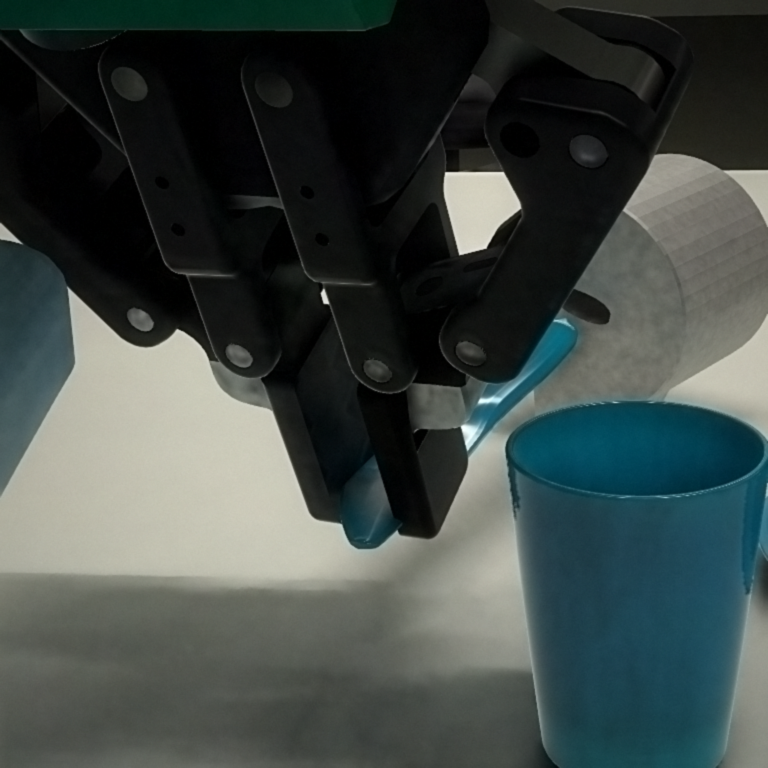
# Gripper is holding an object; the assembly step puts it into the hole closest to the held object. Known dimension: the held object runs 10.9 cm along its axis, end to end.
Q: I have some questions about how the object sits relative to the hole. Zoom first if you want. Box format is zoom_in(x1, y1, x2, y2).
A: zoom_in(490, 250, 640, 400)
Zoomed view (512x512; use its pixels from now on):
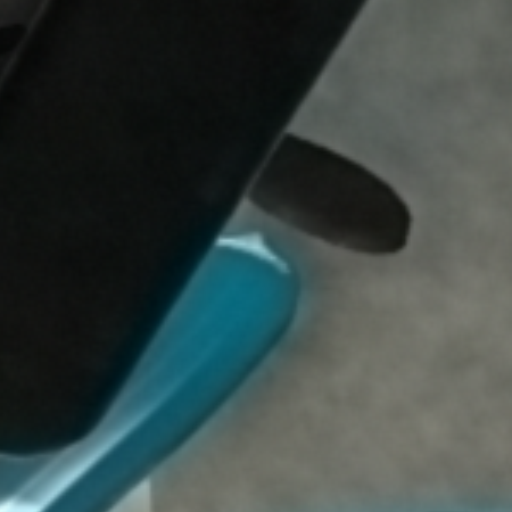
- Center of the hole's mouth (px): (316, 190)
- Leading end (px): (257, 246)
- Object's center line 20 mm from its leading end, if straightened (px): (86, 330)
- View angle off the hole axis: 36°
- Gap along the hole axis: 2.3 mm
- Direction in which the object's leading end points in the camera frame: [0.45, -0.38, 0.81]
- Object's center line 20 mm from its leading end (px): (140, 357)
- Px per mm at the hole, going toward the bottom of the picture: 15.2

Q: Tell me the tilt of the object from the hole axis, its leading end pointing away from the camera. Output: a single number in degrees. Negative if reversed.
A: 8

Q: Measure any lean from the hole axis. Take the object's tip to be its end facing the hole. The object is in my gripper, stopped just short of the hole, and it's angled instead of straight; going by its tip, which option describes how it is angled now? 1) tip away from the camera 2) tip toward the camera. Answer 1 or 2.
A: 1
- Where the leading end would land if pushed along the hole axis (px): (276, 237)

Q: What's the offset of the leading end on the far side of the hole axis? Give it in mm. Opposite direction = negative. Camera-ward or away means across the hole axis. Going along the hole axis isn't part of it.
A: 4.6
